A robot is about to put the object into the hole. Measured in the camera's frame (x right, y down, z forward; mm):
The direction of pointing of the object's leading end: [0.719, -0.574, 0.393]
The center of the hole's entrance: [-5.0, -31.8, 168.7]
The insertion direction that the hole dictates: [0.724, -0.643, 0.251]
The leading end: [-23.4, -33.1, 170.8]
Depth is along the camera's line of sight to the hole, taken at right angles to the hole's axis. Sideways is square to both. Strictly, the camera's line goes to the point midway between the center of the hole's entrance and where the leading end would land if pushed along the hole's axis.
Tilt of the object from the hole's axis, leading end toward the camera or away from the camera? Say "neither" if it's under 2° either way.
Away
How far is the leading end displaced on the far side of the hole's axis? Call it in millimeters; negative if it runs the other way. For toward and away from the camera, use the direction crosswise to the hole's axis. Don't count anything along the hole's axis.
8
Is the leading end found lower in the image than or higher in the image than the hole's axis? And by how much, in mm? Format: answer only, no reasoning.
Higher, 12 mm
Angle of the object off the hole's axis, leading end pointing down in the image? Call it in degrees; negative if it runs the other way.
4
